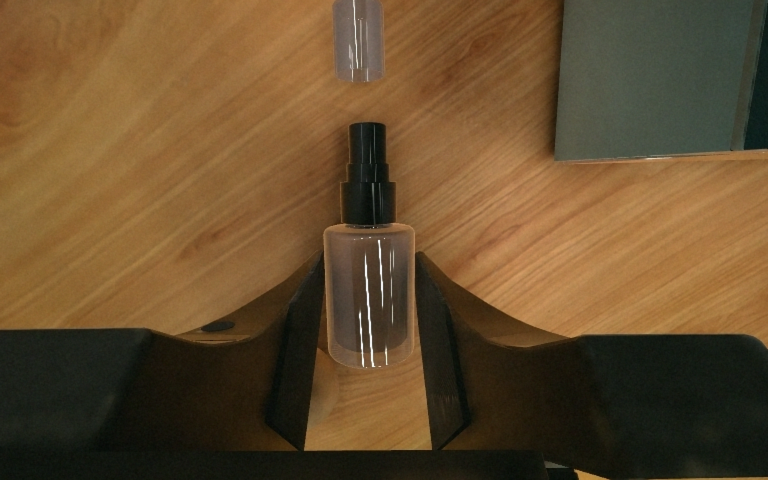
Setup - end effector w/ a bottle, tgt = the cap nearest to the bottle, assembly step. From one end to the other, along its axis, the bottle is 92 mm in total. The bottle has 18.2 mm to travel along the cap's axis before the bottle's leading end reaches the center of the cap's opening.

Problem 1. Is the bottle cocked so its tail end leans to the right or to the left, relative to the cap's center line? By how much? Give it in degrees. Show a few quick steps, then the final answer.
Leading end at x=367, y=124
50 mm back along its center line: x=369, y=251
If it were straight, that would be at x=370, y=251
The difference has a component of 1.3 px to the left
At about 2.43 px/mm, that's 1.3 / 2.43 = 0.5 mm
Its tail end leans asin(0.5 / 50) = 1° that way, so its leading end points to the right
Answer: 1° left
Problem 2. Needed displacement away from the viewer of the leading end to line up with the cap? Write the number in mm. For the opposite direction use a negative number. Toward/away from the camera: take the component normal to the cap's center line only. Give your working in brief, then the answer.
Leading end at x=367, y=124, cap at x=359, y=75
Gap along the axis ≈ 18.2 mm
Pushed straight in, it lands at x=366, y=73
Its miss has a component of 1.9 px toward the viewer
Scale that way ≈ 0.73 px/mm
Offset = 1.9 / 0.73 = 2.6 mm
Answer: 2.6
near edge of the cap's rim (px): x=359, y=69
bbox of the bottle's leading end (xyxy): [348, 121, 386, 127]
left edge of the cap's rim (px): x=336, y=75
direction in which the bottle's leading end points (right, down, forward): [-0.01, -0.99, -0.17]
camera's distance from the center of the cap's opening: 14.6 cm
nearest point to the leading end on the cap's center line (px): x=361, y=125
